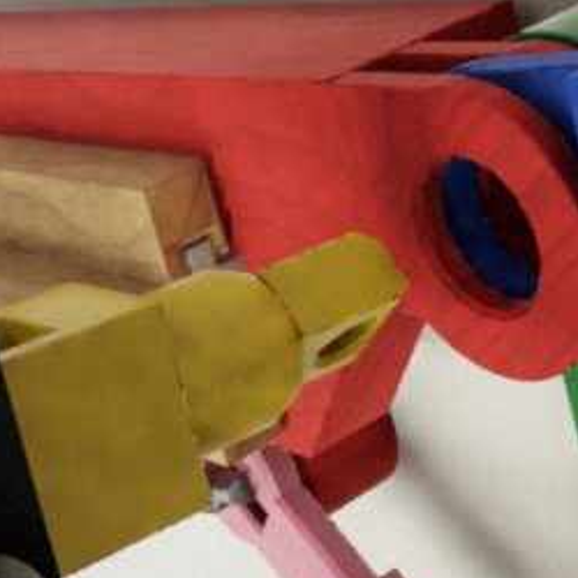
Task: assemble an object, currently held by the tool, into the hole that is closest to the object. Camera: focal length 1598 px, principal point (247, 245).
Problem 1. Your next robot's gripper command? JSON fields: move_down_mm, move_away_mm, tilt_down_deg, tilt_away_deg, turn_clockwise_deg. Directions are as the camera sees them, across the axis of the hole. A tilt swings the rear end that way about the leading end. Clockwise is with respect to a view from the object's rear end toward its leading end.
{"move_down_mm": 0.2, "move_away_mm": -7.2, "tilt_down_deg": 4, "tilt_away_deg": 1, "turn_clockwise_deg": 0}

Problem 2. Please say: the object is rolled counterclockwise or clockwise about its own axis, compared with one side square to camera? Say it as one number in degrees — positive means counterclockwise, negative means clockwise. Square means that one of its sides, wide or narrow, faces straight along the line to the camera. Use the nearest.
19

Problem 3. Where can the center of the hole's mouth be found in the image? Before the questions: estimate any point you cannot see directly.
(473, 238)

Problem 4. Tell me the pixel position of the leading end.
(376, 288)

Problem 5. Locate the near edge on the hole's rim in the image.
(521, 212)

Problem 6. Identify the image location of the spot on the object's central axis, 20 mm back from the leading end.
(230, 350)

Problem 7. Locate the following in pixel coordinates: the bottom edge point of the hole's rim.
(515, 314)

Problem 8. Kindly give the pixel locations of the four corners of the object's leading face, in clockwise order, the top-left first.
(379, 230), (416, 284), (373, 343), (338, 291)

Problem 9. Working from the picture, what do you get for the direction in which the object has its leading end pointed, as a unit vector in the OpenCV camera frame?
[0.81, -0.32, 0.49]

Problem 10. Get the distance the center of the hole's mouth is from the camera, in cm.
18.0 cm

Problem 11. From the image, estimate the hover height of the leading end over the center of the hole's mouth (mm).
9.8

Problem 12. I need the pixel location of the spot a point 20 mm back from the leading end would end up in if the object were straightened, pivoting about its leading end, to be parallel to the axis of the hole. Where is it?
(236, 364)

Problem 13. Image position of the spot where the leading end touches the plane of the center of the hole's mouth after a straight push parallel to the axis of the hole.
(439, 253)
